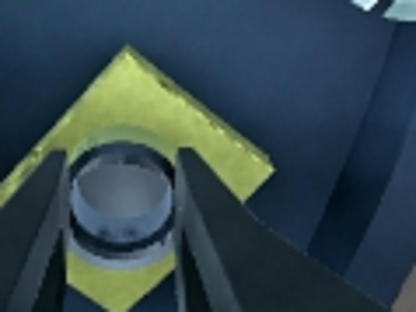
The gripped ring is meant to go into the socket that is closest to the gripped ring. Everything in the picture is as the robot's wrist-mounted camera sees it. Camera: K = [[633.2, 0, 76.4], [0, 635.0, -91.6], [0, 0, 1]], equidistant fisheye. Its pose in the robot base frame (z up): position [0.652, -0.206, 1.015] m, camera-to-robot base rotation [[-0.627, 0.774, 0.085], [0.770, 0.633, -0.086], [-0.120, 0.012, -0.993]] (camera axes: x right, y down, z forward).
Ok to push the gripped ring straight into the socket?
Not yet. Tilt the gripped ring's tail end 4° further from the camera, pivoting on its leading end. Shift the gripped ring 11.9 mm further from the camera. Then slide it straight in.
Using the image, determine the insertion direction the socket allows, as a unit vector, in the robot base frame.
[0.00, 0.00, -1.00]
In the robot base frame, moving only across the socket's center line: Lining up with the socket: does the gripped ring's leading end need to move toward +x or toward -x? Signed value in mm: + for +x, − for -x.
9.6
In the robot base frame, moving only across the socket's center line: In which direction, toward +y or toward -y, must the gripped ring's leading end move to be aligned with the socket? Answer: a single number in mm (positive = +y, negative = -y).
7.0
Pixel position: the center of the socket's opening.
[120, 213]
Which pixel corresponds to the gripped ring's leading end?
[123, 177]
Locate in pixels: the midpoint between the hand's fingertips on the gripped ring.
[122, 174]
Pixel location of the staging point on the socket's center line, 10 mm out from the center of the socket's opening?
[117, 236]
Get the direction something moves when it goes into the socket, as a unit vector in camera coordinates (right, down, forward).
[0.12, -0.01, 0.99]
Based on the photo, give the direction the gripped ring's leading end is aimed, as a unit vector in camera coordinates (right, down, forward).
[0.10, 0.05, 0.99]
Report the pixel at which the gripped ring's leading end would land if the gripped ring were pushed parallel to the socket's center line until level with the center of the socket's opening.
[124, 166]
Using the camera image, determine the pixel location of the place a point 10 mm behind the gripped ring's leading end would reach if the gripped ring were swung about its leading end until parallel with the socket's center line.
[120, 199]
